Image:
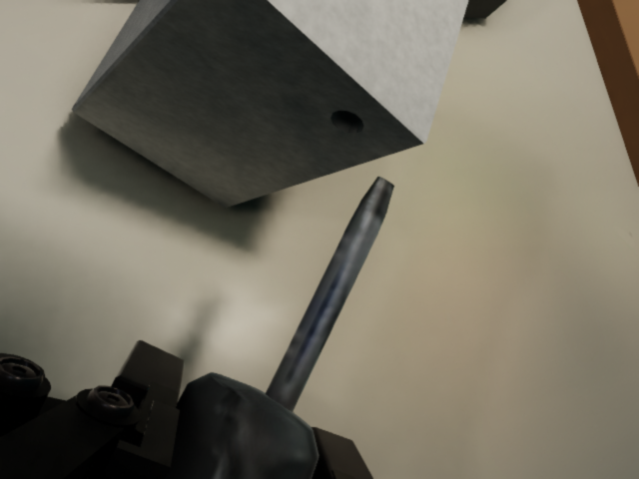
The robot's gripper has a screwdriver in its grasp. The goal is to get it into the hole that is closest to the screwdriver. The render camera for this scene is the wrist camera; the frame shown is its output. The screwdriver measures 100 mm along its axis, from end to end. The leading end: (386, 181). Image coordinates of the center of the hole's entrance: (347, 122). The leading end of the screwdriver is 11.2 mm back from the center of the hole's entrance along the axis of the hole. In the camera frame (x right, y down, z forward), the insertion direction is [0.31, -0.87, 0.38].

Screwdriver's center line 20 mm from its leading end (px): (333, 287)
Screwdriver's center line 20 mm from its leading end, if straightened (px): (351, 289)
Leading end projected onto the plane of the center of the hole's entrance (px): (403, 128)

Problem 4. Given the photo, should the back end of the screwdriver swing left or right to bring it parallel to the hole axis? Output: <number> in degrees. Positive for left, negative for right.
-7.4

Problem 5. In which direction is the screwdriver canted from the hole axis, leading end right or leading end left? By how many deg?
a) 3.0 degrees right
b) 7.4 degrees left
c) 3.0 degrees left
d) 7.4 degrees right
d

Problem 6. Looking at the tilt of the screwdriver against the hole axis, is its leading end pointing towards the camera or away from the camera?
Towards

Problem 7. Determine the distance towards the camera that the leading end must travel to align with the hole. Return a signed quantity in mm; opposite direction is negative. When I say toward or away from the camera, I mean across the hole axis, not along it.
-3.7
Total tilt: 14.3 degrees
